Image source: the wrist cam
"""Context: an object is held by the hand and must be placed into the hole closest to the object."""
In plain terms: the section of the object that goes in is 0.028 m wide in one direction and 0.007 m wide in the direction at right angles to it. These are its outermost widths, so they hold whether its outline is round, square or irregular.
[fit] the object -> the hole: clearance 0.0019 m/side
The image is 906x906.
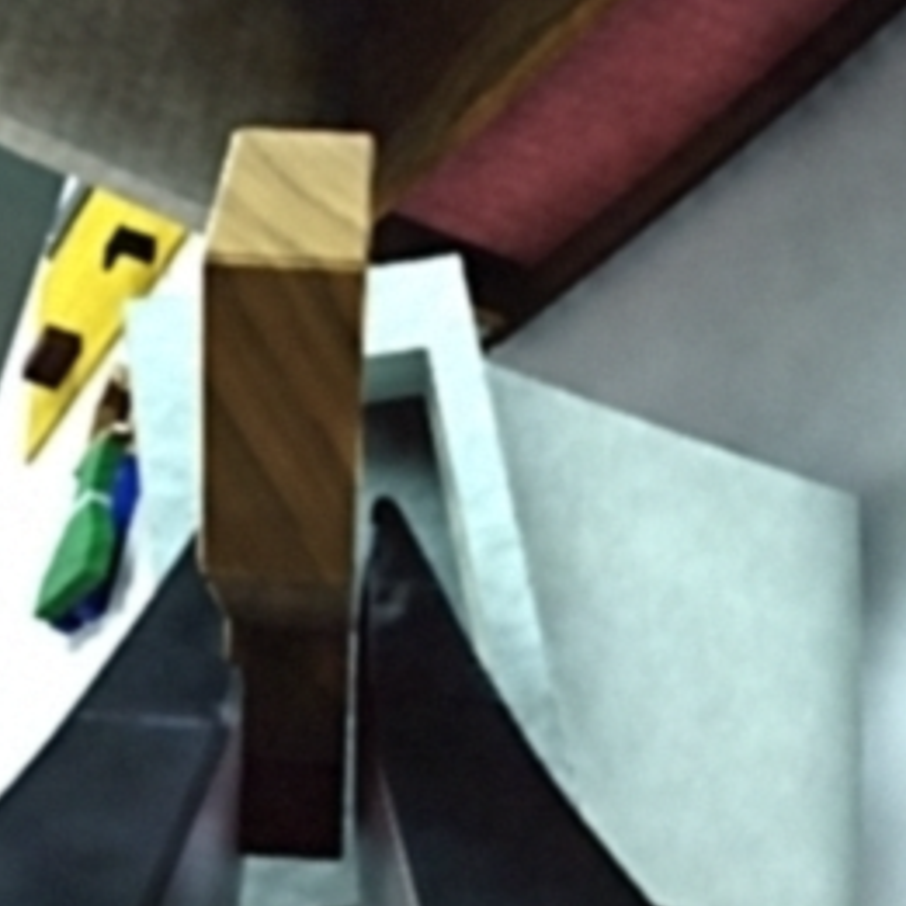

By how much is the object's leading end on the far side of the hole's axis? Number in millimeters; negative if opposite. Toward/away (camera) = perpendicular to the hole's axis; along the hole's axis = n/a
-5.3
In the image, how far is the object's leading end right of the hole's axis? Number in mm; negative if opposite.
-7.2
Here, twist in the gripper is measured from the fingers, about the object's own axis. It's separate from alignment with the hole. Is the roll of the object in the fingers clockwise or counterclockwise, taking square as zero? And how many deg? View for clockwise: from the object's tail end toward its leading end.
1.4 degrees clockwise
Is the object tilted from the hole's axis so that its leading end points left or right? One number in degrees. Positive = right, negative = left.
-0.9
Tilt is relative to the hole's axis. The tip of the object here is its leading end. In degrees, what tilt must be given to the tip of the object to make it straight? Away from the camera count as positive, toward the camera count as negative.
-5.0°
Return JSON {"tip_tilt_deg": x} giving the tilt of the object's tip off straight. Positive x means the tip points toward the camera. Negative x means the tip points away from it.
{"tip_tilt_deg": -5.0}
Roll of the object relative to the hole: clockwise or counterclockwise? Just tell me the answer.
clockwise
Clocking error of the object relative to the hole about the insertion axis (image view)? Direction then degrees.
CW 11.6 deg
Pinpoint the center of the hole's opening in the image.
(399, 519)
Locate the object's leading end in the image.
(310, 538)
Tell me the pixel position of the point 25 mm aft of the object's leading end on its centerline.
(303, 466)
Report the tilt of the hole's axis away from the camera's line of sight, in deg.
16.3
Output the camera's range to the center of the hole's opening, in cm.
14.3 cm
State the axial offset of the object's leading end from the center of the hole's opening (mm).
13.8
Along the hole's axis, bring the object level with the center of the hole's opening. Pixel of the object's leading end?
(316, 581)
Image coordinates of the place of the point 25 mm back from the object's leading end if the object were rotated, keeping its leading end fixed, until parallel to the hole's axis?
(295, 433)
